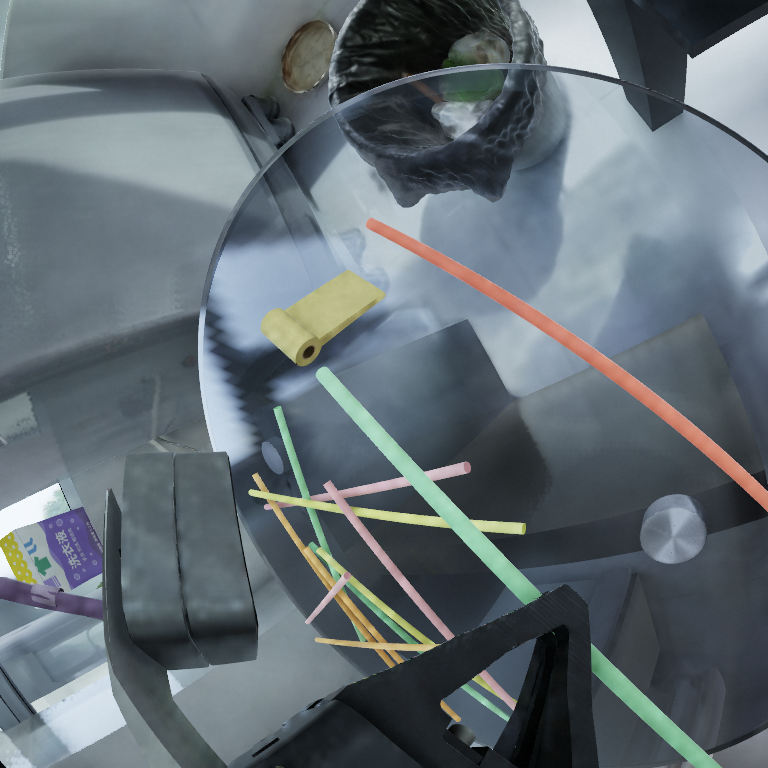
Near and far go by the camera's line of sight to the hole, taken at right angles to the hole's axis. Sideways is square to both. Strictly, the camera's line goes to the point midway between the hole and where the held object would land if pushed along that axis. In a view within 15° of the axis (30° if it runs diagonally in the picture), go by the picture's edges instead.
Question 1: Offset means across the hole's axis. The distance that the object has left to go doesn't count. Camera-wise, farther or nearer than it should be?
Nearer
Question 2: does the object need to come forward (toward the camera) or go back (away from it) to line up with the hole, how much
back, 9.8 mm
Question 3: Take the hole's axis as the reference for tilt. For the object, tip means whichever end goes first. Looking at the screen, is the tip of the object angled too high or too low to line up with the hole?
Too high
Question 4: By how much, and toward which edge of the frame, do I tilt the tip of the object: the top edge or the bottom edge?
6° toward the bottom edge
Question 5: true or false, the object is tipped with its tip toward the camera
false
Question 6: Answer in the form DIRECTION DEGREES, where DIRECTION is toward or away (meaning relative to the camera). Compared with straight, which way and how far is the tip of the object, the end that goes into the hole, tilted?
away 6
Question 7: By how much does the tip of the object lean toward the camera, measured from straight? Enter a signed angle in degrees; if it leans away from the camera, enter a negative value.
-6°
